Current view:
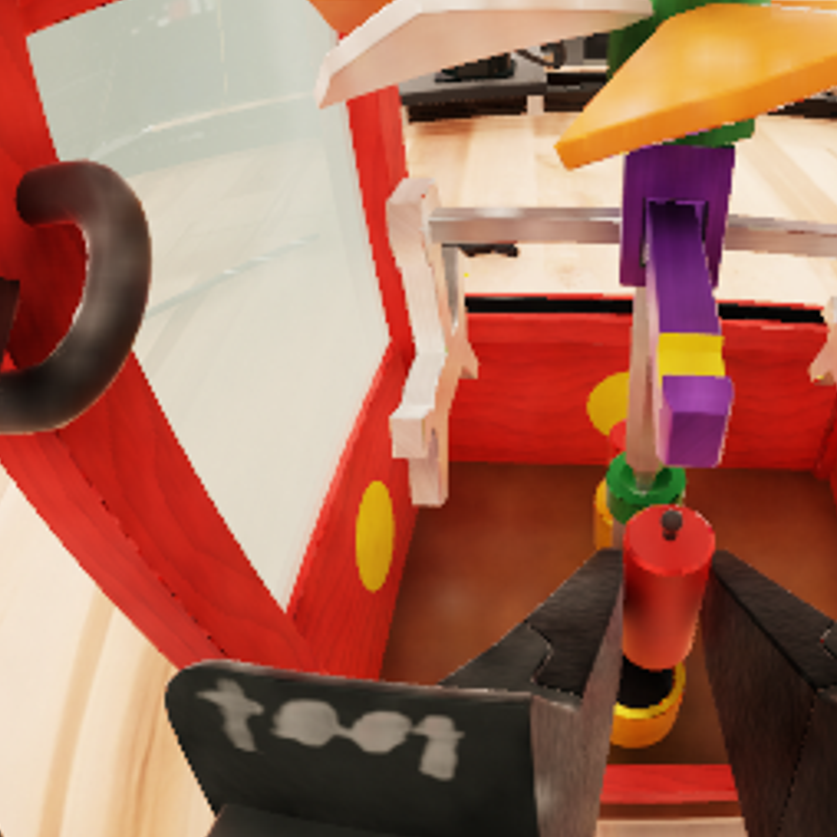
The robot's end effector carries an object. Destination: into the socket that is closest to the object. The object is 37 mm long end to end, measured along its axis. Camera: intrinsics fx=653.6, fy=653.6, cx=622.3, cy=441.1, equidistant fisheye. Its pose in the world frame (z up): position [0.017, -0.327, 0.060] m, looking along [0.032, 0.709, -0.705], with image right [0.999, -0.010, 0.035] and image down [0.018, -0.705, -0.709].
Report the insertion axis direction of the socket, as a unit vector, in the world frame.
[0.00, 0.00, -1.00]
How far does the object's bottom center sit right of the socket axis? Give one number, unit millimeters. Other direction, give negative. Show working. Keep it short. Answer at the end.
Bottom at (655, 639), socket at (637, 675)
Gap along the axis ≈ 12.9 mm
Pushed straight in, it lands at (650, 667)
Its miss has a component of 11.8 px right
Scale that way ≈ 4.84 px/mm
Offset = 11.8 / 4.84 = 2.4 mm
=> 2.4
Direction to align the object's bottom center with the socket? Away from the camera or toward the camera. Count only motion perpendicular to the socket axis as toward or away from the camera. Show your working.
Bottom at (655, 639), socket at (637, 675)
Gap along the axis ≈ 12.9 mm
Pushed straight in, it lands at (650, 667)
Its miss has a component of 9.1 px away from the camera
Scale that way ≈ 4.29 px/mm
Offset = 9.1 / 4.29 = 2.1 mm
=> toward
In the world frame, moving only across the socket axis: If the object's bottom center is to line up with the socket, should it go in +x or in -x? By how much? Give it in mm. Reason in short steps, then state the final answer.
Move right ≈ -2.4 mm, along [0.99, -0.16, 0.00]
Move away from the camera ≈ -2.1 mm, along [0.16, 0.99, 0.00]
x: -2.4 × 0.99 + -2.1 × 0.16 = -2.7 mm
=> 2.7 mm -x
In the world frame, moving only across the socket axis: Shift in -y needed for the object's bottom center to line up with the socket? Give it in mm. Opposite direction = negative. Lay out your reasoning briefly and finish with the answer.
Move right ≈ -2.4 mm, along [0.99, -0.16, 0.00]
Move away from the camera ≈ -2.1 mm, along [0.16, 0.99, 0.00]
y: -2.4 × -0.16 + -2.1 × 0.99 = -1.7 mm
=> 1.7
